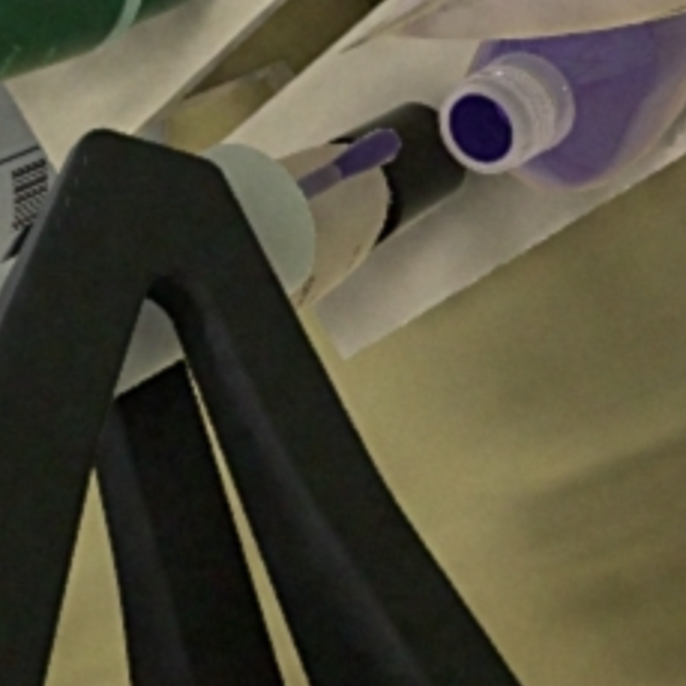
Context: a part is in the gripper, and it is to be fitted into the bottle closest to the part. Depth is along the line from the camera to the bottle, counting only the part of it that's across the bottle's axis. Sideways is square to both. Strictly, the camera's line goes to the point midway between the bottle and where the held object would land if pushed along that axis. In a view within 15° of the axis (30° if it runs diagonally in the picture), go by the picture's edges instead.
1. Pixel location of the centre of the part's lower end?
(390, 140)
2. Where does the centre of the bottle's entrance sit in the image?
(479, 128)
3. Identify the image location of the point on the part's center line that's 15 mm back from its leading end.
(319, 181)
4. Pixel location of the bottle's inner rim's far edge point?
(454, 143)
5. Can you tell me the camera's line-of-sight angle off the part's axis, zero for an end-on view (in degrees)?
38
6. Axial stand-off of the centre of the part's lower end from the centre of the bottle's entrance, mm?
13.8 mm
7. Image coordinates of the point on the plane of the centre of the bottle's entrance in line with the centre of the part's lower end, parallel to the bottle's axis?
(447, 109)
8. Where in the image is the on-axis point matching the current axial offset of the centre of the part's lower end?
(423, 162)
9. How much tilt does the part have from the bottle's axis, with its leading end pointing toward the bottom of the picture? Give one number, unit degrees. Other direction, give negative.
0
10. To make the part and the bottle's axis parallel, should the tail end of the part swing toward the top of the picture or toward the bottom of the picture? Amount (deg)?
0°
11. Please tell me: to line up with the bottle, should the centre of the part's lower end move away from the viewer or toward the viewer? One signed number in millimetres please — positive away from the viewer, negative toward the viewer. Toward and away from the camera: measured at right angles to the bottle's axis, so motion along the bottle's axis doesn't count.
-2.6
